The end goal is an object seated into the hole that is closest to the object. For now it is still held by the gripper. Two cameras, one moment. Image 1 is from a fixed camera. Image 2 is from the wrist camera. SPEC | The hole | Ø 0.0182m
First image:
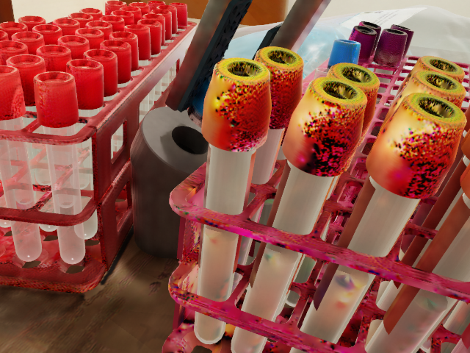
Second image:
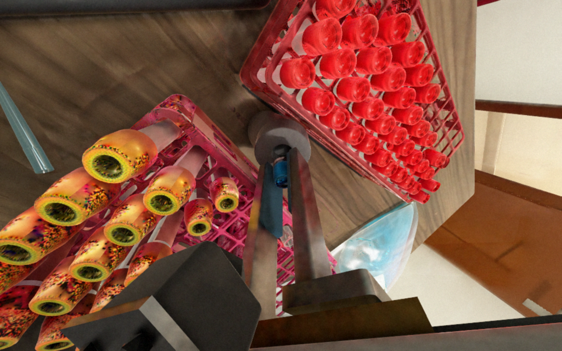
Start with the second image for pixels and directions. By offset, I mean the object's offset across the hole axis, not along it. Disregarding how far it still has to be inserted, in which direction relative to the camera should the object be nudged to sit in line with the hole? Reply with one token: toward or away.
toward
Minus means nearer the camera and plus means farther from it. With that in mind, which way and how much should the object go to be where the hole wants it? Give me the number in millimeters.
-2 mm
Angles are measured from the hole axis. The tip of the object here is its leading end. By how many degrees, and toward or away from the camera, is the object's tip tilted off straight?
3 degrees, toward the camera.
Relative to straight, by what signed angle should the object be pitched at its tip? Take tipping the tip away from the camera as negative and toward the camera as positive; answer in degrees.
-3°
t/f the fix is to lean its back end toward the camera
true
